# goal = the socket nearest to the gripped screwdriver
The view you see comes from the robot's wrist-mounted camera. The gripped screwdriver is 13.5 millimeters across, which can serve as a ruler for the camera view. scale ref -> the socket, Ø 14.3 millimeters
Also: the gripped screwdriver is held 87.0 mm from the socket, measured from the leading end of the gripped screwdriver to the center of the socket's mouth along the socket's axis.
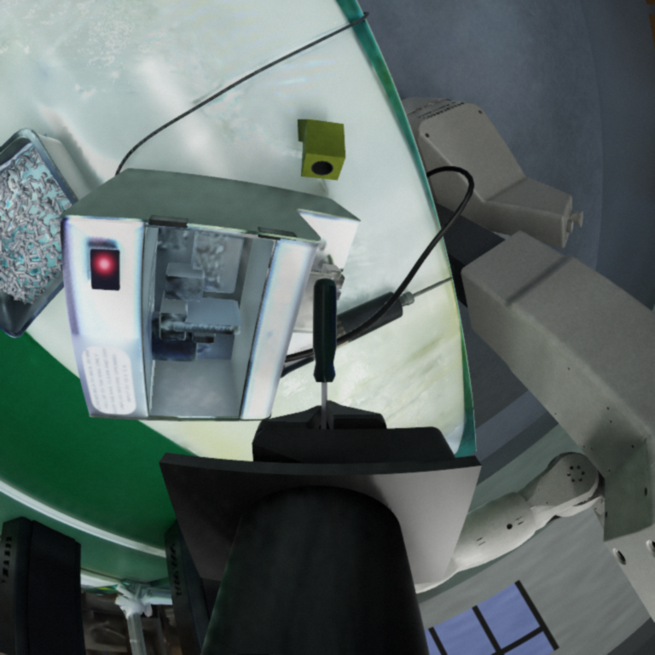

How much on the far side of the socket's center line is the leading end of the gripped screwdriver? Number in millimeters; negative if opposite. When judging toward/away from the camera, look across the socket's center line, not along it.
0
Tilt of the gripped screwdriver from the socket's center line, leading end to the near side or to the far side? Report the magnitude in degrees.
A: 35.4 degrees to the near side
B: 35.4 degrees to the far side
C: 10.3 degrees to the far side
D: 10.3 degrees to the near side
D
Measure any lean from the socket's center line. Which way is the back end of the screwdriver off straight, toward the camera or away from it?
Away from the camera, by 10.3°.
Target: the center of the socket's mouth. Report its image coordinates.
x=322, y=168
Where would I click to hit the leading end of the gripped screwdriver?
x=324, y=279
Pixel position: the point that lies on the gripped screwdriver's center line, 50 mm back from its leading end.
x=324, y=364
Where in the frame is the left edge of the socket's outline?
x=311, y=168
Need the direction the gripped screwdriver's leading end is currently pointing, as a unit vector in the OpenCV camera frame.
[0.00, -1.00, 0.08]
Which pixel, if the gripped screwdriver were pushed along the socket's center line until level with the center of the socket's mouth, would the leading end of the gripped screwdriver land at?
x=324, y=168
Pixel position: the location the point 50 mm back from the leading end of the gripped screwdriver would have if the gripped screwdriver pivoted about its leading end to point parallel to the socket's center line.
x=325, y=363
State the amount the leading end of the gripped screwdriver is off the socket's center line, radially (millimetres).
2 mm
